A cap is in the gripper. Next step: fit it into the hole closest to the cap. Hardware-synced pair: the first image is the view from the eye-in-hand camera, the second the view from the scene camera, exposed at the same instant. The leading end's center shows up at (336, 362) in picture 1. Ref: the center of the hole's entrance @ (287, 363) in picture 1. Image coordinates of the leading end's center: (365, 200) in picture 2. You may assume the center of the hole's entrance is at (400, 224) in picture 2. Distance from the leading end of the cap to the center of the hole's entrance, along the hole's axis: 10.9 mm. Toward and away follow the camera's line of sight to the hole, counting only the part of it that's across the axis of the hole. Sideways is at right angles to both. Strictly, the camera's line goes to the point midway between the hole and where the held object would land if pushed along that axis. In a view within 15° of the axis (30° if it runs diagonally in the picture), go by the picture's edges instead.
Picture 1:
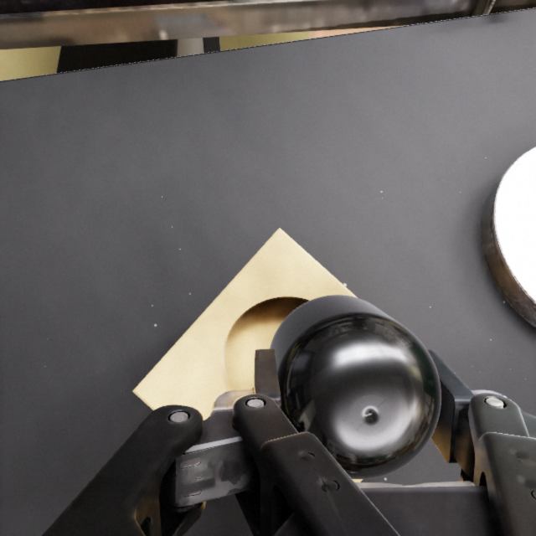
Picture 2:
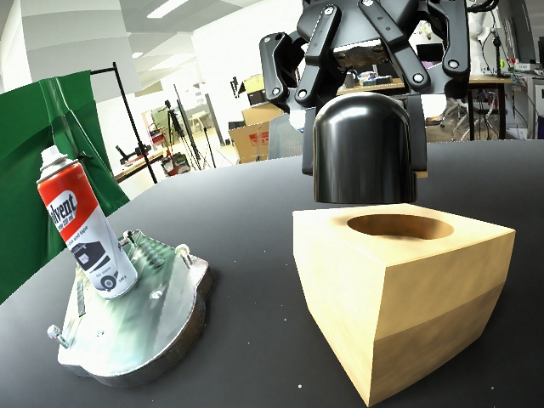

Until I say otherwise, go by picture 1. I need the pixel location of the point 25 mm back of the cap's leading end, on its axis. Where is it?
(349, 383)

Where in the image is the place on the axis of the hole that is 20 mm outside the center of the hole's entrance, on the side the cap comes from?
(289, 374)

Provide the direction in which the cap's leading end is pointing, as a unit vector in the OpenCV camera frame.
[-0.03, -0.07, 1.00]

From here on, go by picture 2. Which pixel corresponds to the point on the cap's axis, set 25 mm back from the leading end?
(364, 150)

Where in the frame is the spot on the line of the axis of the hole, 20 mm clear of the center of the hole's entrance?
(402, 183)

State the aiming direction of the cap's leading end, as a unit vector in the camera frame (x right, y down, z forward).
[0.02, 1.00, 0.07]

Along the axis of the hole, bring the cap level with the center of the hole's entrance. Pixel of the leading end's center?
(364, 222)

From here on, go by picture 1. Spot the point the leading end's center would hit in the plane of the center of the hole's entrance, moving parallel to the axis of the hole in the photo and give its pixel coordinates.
(332, 356)

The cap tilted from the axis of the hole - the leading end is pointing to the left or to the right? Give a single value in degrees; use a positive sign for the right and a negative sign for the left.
-3

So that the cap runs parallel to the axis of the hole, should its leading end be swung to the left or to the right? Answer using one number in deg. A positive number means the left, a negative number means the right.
-3

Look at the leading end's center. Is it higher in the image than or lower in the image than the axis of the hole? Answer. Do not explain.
Higher

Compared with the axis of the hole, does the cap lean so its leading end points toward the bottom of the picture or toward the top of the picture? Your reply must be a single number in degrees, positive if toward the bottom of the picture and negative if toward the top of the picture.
-4
